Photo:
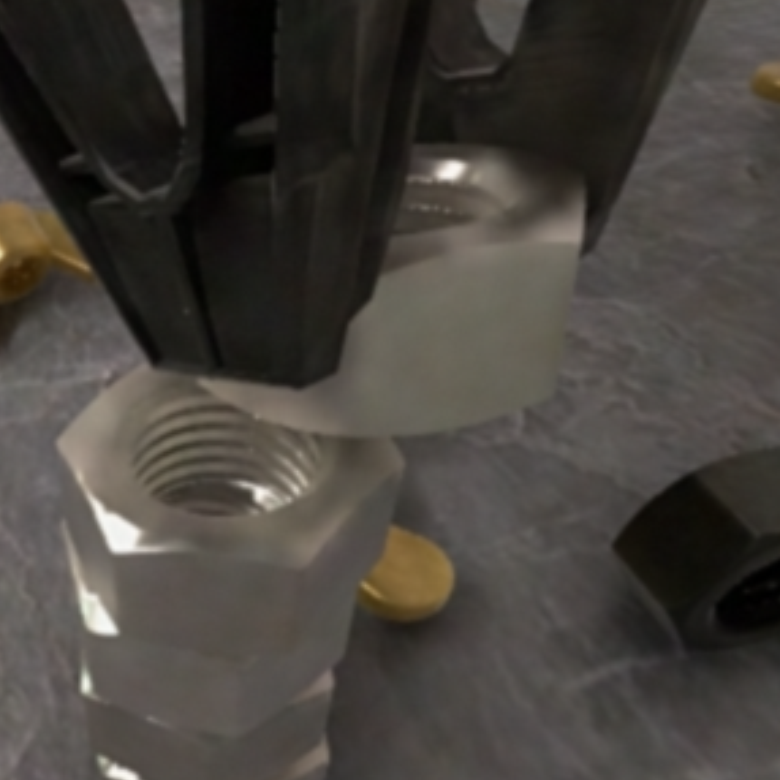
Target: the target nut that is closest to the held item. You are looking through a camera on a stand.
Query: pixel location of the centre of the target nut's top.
(222, 437)
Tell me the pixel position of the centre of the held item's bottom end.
(373, 364)
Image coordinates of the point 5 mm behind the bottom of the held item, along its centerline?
(378, 302)
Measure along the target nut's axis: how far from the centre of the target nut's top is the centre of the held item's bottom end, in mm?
3.6 mm
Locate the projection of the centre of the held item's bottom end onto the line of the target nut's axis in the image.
(224, 401)
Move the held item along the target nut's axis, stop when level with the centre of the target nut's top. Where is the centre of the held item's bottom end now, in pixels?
(367, 401)
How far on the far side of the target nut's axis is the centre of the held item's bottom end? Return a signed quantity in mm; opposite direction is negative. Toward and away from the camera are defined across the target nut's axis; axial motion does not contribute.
+5.3
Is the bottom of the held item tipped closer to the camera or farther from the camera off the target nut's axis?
Closer
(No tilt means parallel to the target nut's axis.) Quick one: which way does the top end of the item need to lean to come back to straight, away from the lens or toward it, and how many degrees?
Toward the lens, 12°
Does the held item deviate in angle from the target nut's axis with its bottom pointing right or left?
Right
